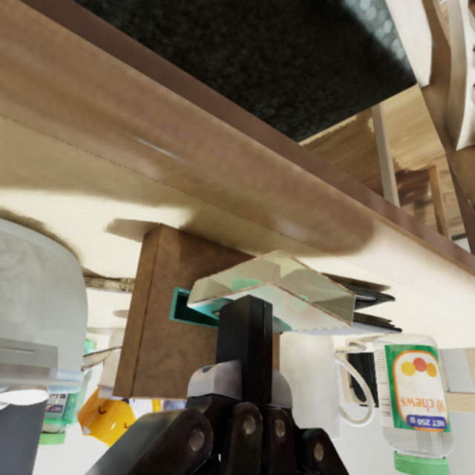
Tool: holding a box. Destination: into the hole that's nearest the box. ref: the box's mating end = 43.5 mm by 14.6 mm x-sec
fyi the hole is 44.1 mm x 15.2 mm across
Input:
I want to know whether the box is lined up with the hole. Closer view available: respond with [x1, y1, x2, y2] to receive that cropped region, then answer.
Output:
[130, 170, 360, 400]
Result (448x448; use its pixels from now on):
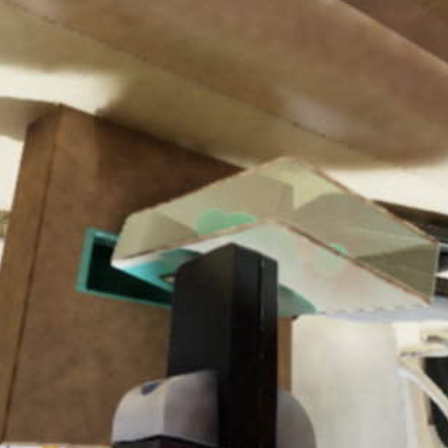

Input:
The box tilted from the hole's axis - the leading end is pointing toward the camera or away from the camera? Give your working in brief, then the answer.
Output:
If it were straight, the box would be seen about 37° from end-on
It's seen about 31° from end-on
Its tail end leans 37 - 31 = 6° toward the camera, so its leading end points away from the camera
=> Away

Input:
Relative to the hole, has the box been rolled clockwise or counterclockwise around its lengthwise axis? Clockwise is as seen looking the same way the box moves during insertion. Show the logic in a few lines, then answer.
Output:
Across its leading end, its midline runs from (175, 294) to (190, 244)
Matched to the hole, that would run from (180, 295) to (185, 243)
So it's rolled about 12° clockwise
=> Clockwise

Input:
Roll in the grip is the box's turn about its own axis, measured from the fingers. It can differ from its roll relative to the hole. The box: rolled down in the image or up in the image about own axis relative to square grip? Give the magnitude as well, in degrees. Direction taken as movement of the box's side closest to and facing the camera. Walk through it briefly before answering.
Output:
Across its leading end, its midline runs from (175, 294) to (190, 244)
Square in the fingers, that would run from (178, 295) to (187, 243)
So it's rolled about 7° up in the image
=> Up, 7°

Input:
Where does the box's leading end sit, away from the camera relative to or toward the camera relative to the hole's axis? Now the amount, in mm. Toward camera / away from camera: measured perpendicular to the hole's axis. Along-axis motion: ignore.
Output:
Away, 4.6 mm

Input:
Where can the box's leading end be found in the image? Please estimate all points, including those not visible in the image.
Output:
(183, 268)

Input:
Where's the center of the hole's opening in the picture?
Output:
(159, 275)

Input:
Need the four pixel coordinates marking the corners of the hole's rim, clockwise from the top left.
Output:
(93, 231), (221, 263), (218, 314), (84, 289)

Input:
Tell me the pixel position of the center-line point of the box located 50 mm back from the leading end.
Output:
(300, 243)

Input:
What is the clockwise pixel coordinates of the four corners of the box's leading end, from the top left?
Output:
(125, 213), (249, 273), (237, 321), (107, 264)

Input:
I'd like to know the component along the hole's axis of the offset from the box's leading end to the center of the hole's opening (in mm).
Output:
5.4 mm

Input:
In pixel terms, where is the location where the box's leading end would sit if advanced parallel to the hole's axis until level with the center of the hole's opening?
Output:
(171, 271)

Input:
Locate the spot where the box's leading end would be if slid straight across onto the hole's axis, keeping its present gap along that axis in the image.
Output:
(170, 272)
